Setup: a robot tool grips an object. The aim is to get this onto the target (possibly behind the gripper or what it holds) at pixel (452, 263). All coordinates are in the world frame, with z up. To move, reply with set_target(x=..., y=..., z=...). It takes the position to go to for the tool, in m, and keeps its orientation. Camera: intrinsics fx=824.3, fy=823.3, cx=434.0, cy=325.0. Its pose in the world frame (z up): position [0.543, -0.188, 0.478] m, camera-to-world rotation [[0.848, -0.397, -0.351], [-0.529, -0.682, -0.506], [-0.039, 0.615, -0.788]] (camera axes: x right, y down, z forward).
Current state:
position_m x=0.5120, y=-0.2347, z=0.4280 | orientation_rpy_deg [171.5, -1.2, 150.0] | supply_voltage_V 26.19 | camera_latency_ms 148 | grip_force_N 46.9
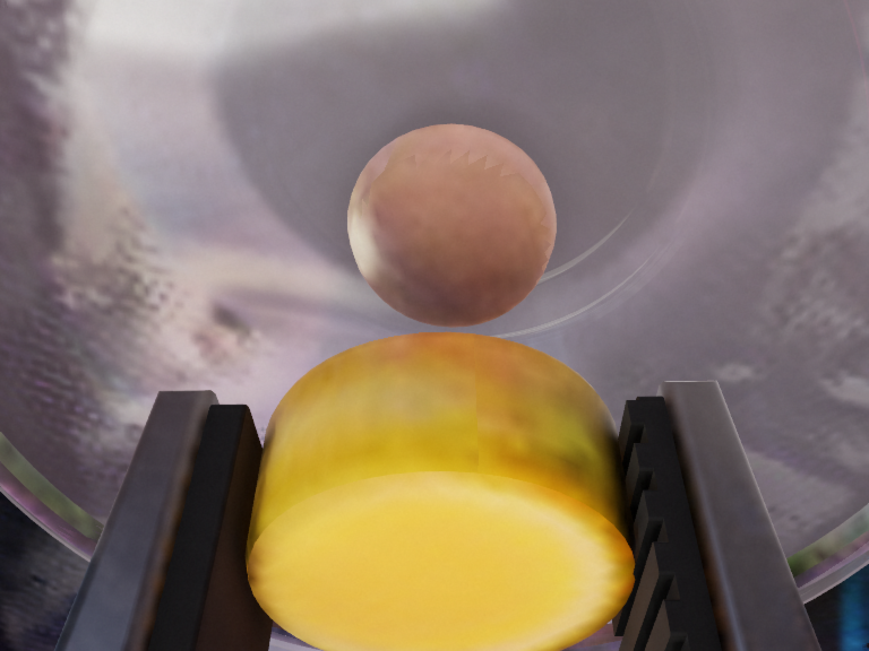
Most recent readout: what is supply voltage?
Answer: 26.19 V

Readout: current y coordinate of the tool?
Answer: -0.2347

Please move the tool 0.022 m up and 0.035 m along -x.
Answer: set_target(x=0.4770, y=-0.2347, z=0.4500)

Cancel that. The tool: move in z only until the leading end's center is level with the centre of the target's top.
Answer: set_target(x=0.5120, y=-0.2347, z=0.4053)
